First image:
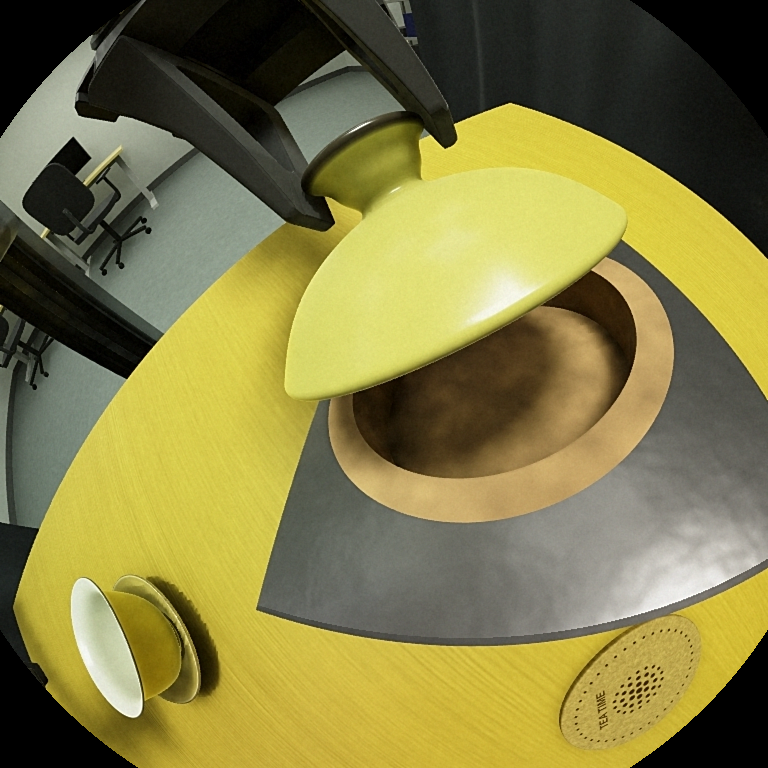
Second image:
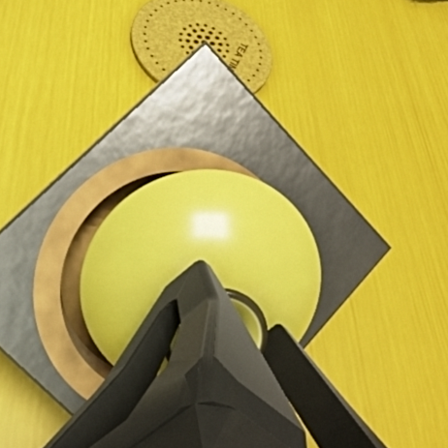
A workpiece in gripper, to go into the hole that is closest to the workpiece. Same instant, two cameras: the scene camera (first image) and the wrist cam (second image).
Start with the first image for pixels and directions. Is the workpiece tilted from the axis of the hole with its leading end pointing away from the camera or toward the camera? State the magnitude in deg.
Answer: toward, 15.2°
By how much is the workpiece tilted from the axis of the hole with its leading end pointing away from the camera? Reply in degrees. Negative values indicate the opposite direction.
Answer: -15.2
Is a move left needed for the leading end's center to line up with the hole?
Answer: no
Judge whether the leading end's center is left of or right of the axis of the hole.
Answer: left
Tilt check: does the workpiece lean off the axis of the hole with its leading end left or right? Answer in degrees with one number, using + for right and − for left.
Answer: 2.5
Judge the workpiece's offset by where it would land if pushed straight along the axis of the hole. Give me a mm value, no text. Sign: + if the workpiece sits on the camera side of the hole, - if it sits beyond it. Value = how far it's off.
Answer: 6
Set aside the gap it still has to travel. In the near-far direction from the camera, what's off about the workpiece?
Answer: It's too near the camera.
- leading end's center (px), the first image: (445,283)
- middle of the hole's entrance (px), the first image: (480,336)
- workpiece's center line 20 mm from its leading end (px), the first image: (394,200)
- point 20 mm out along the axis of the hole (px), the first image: (449,271)
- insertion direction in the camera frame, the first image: [0.51, 0.65, 0.57]
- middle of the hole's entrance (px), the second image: (176,283)
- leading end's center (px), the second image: (203,284)
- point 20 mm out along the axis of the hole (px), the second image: (187,295)
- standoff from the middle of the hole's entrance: 20 mm
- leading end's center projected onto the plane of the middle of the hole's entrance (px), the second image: (190,272)
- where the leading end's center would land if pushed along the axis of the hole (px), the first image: (479,352)
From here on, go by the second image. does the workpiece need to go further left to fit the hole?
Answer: yes
